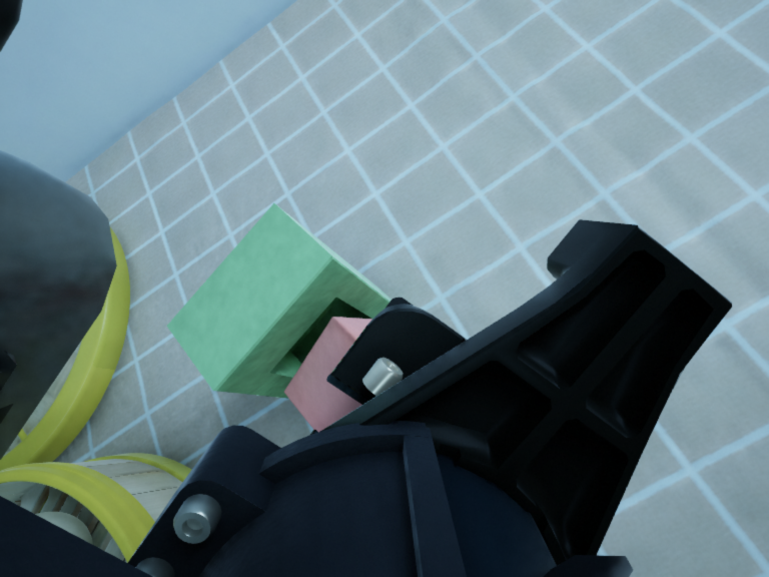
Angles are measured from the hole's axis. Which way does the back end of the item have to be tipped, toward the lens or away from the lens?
Away from the lens
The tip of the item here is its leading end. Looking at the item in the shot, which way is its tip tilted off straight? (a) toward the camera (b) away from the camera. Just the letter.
b
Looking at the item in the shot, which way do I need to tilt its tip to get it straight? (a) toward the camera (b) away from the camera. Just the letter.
a
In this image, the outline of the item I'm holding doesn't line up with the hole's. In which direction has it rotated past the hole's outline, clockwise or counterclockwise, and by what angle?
Counterclockwise, 15°.
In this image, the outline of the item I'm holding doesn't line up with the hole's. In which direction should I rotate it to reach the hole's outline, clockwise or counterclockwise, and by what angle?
Clockwise, 15°.
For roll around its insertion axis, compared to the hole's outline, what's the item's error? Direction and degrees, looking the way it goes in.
Counterclockwise 15°
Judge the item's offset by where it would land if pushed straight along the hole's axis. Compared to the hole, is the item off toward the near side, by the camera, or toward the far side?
Toward the near side, 1.7 mm.
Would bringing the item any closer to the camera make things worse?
Yes
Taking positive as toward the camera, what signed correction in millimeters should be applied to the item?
-1.7 mm
